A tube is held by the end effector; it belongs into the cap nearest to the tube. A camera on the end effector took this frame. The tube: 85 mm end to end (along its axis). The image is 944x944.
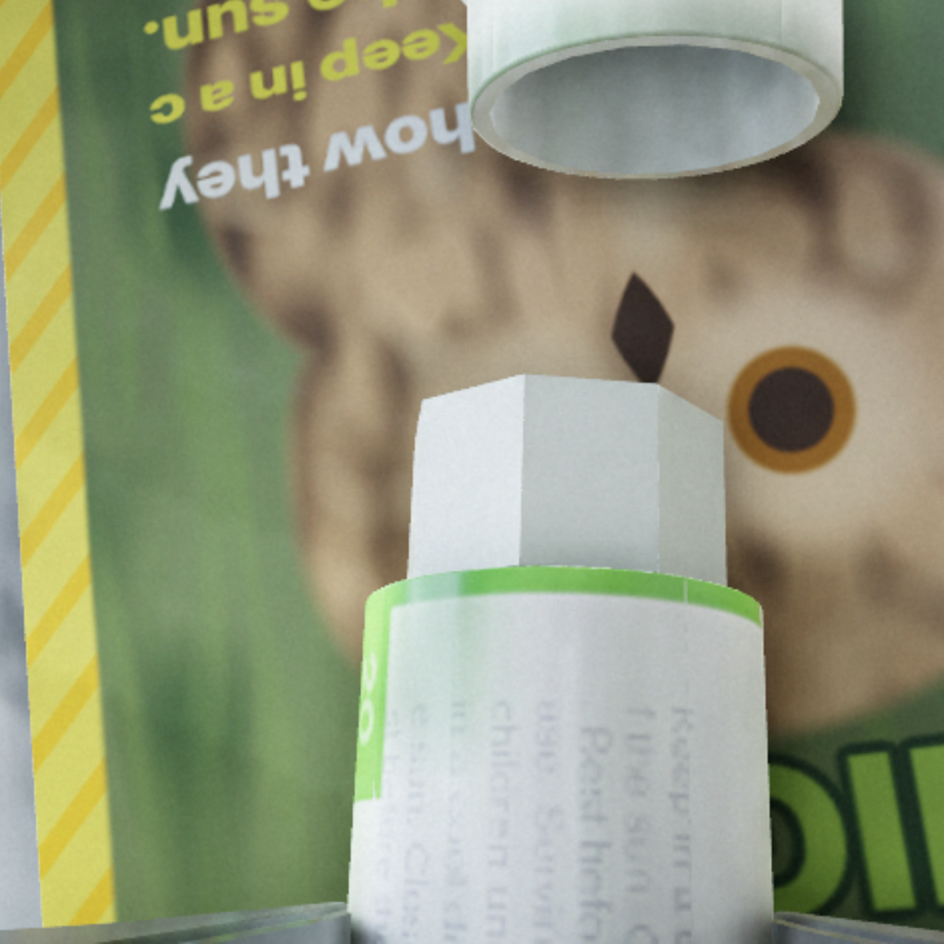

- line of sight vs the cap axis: 68°
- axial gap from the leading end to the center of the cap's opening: 24.8 mm
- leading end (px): (563,430)
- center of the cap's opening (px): (652,116)
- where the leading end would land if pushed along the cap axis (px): (564,119)

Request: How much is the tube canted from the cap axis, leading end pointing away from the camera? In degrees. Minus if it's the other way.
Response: 11

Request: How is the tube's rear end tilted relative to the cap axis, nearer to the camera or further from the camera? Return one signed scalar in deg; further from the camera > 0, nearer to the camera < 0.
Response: -11
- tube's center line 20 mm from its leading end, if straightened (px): (563,696)
